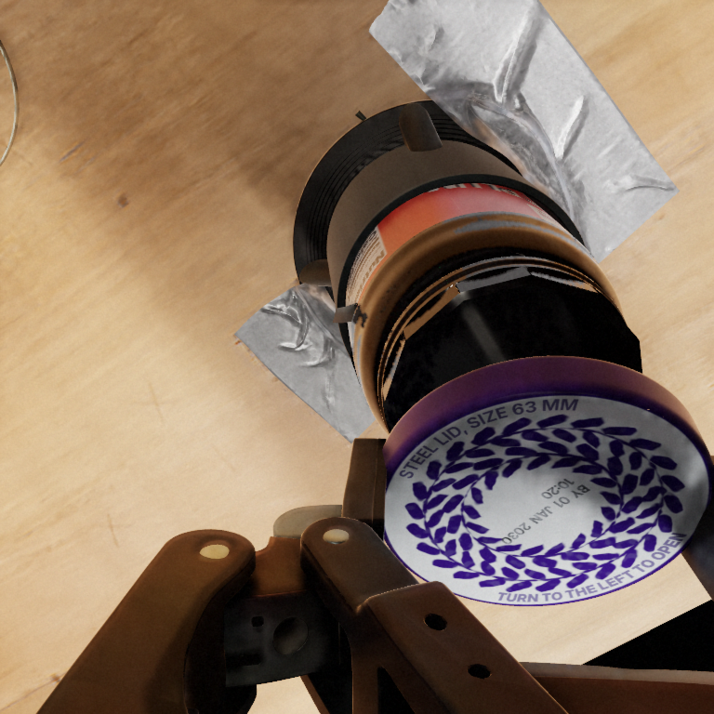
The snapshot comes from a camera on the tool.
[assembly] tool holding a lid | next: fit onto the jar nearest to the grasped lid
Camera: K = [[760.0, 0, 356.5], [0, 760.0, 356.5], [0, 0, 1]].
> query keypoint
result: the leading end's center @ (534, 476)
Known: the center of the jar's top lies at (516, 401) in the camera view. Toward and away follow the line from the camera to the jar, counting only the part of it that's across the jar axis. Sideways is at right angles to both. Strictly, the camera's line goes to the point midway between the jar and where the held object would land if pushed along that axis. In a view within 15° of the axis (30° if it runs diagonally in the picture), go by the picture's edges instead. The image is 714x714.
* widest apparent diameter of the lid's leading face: 325 px
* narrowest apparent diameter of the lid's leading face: 215 px
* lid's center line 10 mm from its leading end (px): (542, 513)
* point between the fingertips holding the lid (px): (525, 478)
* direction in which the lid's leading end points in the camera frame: [0.04, -0.63, 0.78]
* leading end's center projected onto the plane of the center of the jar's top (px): (513, 431)
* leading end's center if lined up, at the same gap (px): (539, 443)
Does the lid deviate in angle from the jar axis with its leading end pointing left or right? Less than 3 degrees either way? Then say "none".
right
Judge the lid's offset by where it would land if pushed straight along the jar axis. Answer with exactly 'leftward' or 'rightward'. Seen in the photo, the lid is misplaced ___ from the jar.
leftward
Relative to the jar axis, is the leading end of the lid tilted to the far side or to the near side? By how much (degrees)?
near side, 11 degrees
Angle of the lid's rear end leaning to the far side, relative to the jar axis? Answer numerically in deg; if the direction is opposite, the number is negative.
11
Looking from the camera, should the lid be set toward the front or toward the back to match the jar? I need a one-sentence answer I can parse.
It should be set toward the front.
